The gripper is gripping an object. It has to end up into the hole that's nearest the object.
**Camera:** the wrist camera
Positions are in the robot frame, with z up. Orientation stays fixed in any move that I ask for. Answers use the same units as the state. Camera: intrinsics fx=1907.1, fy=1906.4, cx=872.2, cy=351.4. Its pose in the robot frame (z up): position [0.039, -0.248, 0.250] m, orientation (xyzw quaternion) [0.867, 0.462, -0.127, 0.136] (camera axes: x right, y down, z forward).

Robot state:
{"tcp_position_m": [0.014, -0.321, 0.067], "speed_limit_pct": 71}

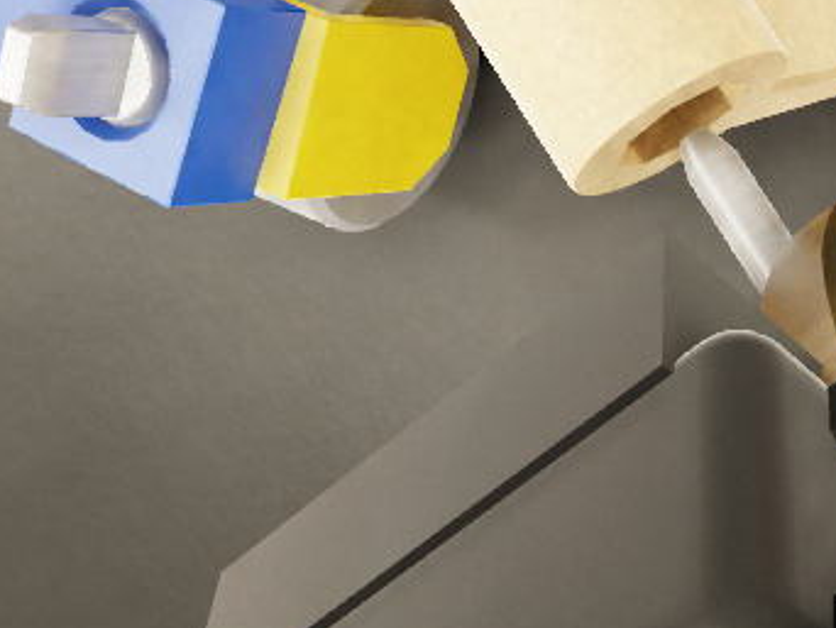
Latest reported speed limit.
71%

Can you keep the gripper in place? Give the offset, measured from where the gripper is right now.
[0.000, 0.000, 0.000]

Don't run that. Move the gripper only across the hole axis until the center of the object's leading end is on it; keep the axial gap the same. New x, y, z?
[0.014, -0.322, 0.064]
